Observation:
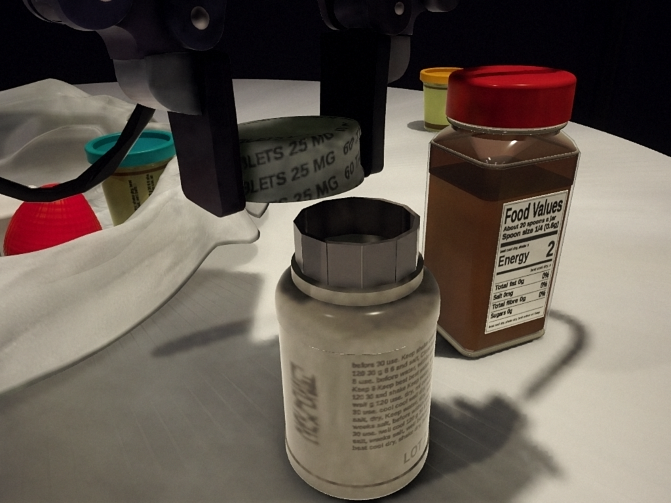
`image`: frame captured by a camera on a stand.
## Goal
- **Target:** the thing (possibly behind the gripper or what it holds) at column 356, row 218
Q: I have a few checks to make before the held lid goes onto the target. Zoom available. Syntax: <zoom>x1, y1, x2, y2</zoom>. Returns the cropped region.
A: <zoom>100, 0, 500, 400</zoom>
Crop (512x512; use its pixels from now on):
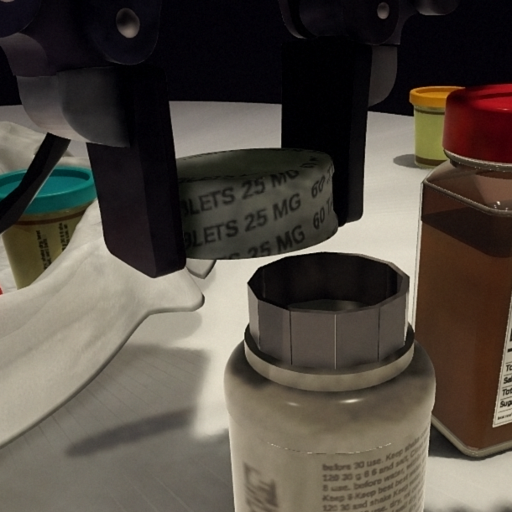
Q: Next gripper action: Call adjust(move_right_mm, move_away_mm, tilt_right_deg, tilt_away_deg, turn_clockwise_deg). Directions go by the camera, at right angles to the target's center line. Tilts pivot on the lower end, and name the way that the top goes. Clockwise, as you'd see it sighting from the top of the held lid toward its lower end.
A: adjust(17.0, -10.0, 3, -5, 0)
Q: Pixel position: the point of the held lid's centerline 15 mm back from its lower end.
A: [240, 162]
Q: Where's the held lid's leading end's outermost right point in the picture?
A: [338, 226]
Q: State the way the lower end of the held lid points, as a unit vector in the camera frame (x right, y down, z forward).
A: [0.06, 0.92, 0.38]
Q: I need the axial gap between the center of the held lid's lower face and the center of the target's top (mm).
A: 7 mm
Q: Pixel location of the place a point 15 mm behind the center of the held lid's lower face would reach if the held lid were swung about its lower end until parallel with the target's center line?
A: [242, 163]
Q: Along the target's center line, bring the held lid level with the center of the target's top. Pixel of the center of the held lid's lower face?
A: [248, 263]
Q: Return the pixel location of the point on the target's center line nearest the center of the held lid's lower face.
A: [328, 246]
